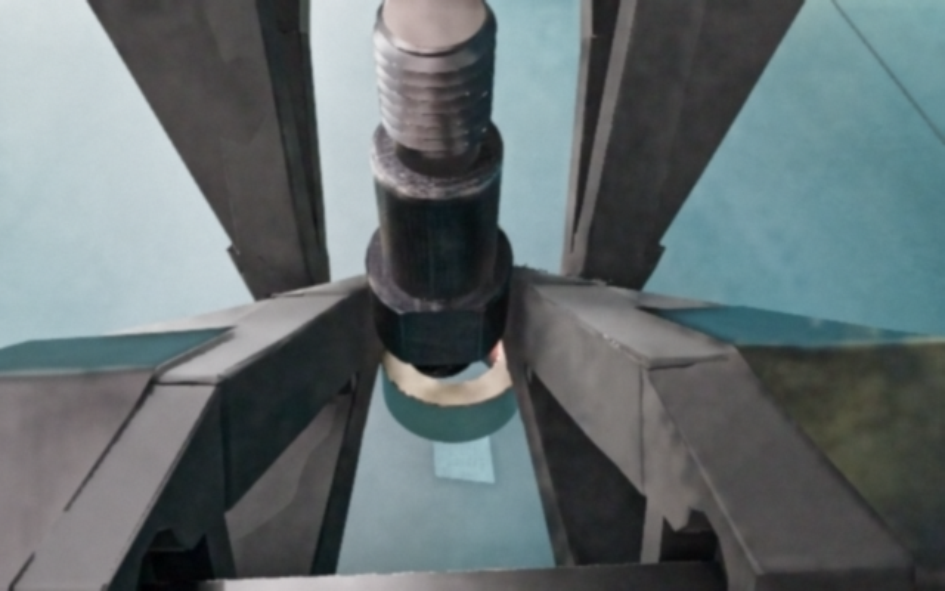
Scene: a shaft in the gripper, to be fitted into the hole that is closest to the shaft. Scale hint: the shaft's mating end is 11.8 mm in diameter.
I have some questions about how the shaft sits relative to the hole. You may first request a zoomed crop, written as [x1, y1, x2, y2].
[270, 110, 680, 520]
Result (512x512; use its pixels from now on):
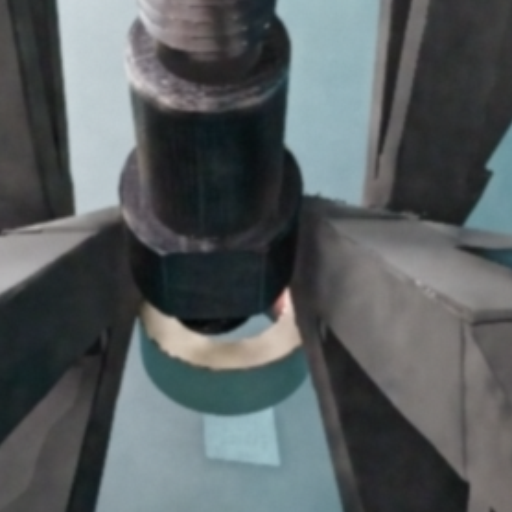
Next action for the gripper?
Tilt the shaft's rear end 13.6° away from the viewer, pivoting on its leading end. Shift the shaft 2 mm to the right and 4 mm away from the viewer. Then guide it straight in.
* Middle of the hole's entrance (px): x=228, y=297
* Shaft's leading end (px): x=211, y=299
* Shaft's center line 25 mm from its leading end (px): x=209, y=191
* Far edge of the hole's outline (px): x=228, y=256
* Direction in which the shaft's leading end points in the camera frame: [-0.02, 0.53, 0.85]
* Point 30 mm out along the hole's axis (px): x=231, y=123
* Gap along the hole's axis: 4 mm
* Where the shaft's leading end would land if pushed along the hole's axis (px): x=211, y=320
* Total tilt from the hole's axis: 13.6°
